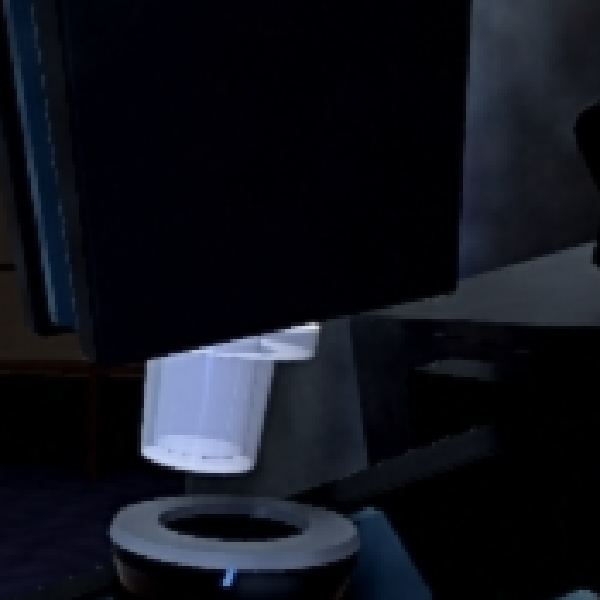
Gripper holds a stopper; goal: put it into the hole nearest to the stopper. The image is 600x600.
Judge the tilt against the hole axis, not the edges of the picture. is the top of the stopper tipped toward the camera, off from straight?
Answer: yes
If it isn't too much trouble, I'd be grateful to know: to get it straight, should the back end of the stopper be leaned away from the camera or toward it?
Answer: Away
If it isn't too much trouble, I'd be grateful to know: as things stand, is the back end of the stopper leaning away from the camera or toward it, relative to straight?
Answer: Toward
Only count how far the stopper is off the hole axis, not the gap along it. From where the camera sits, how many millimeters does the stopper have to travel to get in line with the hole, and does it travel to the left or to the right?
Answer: 3.0 mm, to the right
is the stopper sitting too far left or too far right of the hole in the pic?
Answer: too far left
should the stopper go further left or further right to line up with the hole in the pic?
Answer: further right
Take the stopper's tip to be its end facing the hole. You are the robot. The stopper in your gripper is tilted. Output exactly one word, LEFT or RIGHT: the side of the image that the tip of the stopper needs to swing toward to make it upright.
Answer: RIGHT
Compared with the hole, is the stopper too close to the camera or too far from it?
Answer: Too far
